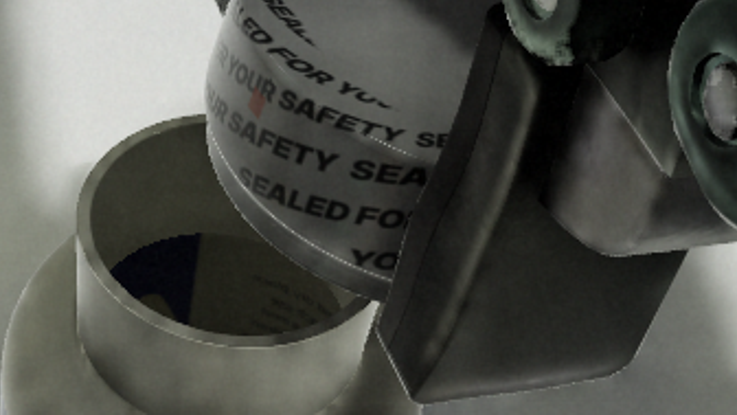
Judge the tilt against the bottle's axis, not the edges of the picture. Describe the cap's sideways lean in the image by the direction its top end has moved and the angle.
Right, 8°
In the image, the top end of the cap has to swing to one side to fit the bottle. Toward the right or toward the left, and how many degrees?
Toward the left, 8°
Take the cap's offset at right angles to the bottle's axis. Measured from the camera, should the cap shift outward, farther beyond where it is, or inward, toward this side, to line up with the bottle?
Outward
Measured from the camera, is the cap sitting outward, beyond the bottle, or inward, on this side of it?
Inward
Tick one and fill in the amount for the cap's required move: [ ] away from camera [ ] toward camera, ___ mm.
Away from camera, 3.3 mm
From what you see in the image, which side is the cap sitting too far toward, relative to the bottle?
The right
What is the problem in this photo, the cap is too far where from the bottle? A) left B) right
B
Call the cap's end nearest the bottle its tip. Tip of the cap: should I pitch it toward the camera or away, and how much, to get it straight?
Away, 4°
